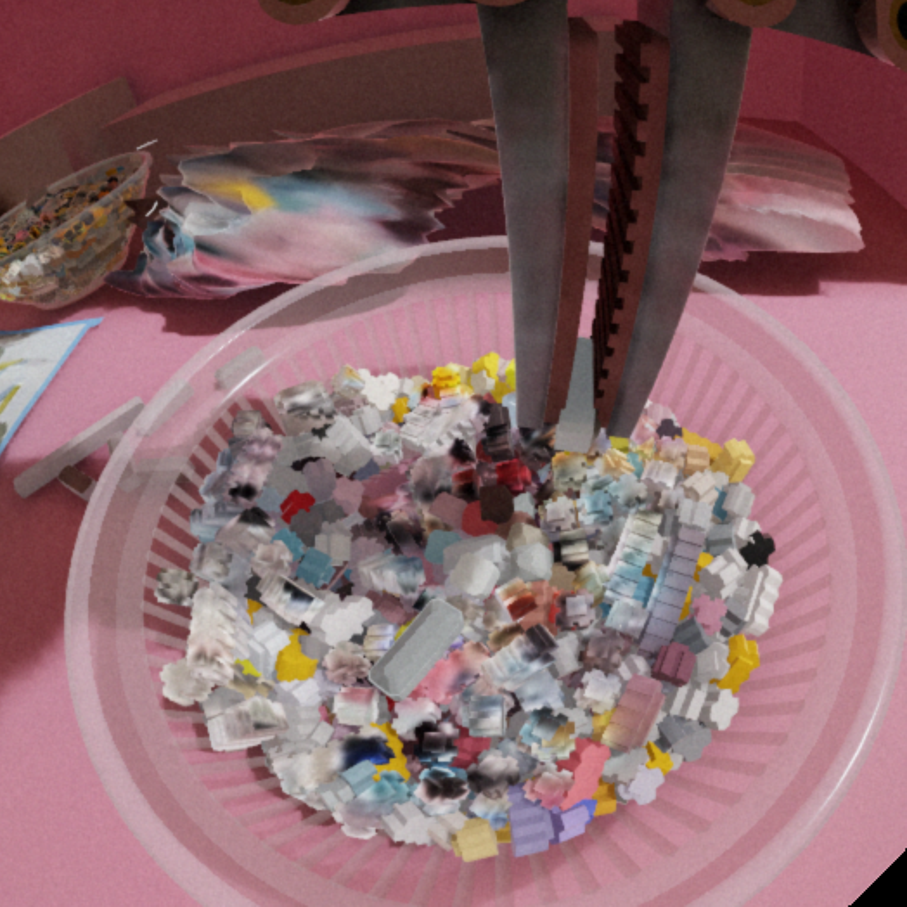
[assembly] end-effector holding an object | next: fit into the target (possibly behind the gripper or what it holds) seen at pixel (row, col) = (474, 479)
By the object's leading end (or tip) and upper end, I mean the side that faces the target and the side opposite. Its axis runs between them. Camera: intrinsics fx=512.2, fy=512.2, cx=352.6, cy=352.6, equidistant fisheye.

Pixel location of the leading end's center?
(576, 405)

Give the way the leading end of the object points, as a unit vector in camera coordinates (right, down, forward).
[0.19, 0.68, 0.71]

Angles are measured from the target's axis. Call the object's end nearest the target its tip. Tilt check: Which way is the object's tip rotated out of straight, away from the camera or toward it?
The tip is rotated 4.8° away from the camera.

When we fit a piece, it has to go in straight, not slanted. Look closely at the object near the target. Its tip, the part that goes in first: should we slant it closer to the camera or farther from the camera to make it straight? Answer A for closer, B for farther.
A

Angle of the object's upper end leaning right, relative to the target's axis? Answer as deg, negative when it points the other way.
3.6

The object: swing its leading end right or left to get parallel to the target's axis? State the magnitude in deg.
3.6 degrees right

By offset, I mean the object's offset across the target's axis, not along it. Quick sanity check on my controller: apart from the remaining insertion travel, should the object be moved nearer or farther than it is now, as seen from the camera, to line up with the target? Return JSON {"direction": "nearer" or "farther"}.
{"direction": "nearer"}

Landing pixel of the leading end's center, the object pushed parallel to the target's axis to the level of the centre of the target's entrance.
(574, 423)

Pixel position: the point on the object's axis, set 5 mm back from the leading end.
(580, 386)

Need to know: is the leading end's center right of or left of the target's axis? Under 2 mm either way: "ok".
right

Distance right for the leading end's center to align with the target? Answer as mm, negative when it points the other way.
-16.1
